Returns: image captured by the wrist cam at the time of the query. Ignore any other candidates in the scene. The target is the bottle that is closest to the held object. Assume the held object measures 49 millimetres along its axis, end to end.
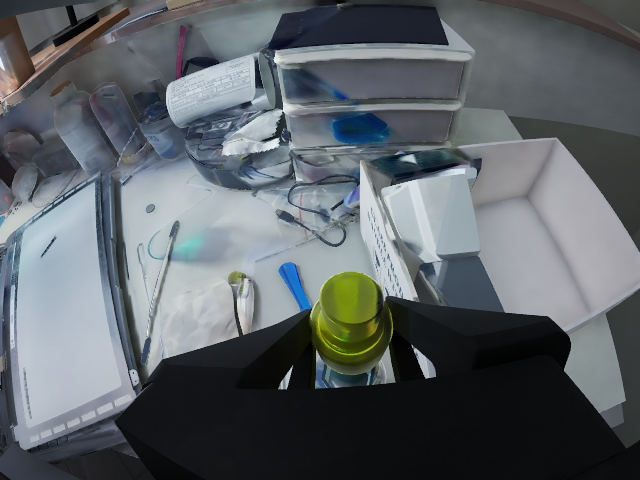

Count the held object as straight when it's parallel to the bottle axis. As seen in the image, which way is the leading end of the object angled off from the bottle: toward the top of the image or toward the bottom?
top
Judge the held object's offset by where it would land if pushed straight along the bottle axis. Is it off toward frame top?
Yes
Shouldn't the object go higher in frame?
No
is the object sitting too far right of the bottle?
yes
